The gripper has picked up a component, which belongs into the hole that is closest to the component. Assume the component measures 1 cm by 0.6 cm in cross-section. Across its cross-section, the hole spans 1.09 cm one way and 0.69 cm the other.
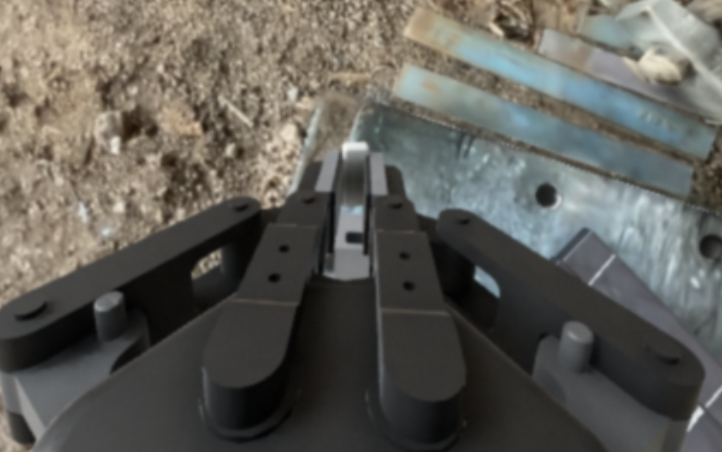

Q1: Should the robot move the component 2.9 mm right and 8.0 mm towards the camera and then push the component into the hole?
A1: No. That move goes the wrong way. Roll the component 12 degrees clockwise, as seen from its back end. Move the component 2.9 mm right and 8.0 mm away from the camera. Then push it straight in.

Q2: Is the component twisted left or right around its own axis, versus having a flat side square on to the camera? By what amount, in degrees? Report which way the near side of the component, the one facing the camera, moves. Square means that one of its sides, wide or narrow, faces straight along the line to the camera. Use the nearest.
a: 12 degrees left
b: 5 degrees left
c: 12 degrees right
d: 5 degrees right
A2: c

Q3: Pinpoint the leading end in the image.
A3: (353, 203)

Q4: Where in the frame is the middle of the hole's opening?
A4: (358, 237)

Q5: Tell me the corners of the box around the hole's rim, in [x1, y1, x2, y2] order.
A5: [345, 231, 370, 244]

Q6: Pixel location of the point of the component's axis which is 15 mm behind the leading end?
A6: (354, 173)

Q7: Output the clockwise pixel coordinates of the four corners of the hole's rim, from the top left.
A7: (346, 231), (369, 233), (370, 244), (345, 242)

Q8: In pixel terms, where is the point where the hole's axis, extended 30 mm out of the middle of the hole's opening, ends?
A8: (361, 183)

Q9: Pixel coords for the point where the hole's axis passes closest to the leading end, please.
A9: (360, 191)

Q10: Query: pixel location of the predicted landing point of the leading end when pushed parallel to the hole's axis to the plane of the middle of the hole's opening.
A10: (351, 250)

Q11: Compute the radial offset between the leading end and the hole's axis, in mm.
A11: 8.5
